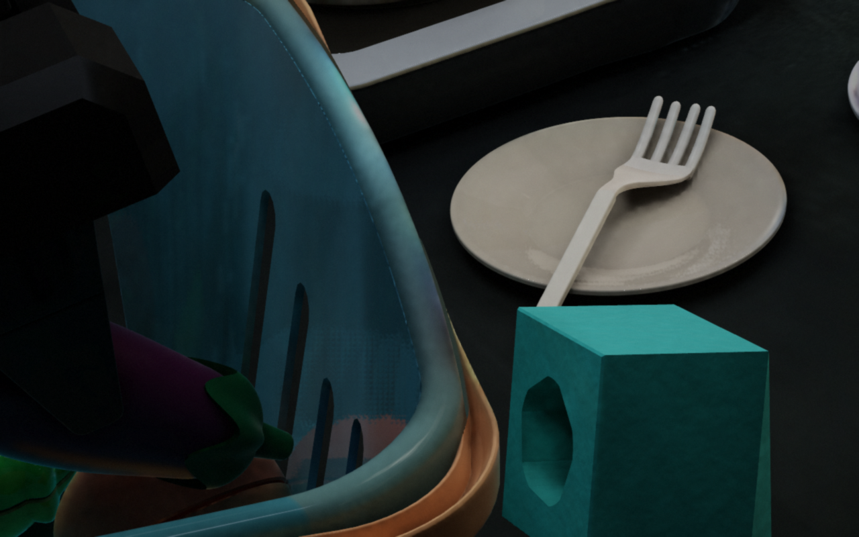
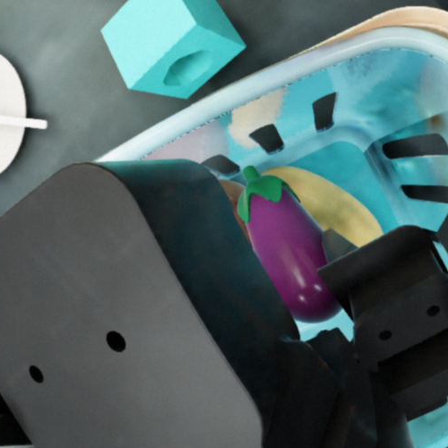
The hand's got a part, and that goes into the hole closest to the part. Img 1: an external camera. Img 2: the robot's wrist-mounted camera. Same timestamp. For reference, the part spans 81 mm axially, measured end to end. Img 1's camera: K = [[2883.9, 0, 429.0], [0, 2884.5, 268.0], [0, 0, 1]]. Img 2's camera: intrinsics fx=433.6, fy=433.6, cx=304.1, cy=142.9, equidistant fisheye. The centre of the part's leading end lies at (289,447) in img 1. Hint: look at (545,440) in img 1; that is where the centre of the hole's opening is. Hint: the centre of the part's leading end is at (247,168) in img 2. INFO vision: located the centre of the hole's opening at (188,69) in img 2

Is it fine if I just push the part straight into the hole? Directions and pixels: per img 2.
Not yet. Tilt the part's tail end 3 degrees right and 17 degrees away from the camera, pivoting on its leading end. Then guide it straight in.
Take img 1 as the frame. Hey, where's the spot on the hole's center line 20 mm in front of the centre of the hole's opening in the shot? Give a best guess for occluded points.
(465,443)
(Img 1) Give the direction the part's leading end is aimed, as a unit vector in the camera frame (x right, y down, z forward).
[0.85, 0.26, 0.46]
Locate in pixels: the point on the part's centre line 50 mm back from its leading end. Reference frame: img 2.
(295,256)
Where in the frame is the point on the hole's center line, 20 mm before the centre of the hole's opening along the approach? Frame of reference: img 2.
(206,98)
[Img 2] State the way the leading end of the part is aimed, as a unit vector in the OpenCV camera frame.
[-0.47, -0.74, 0.48]
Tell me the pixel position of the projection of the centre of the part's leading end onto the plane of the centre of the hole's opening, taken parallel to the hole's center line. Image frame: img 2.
(188,69)
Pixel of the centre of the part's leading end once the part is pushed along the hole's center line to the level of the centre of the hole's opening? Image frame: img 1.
(545,438)
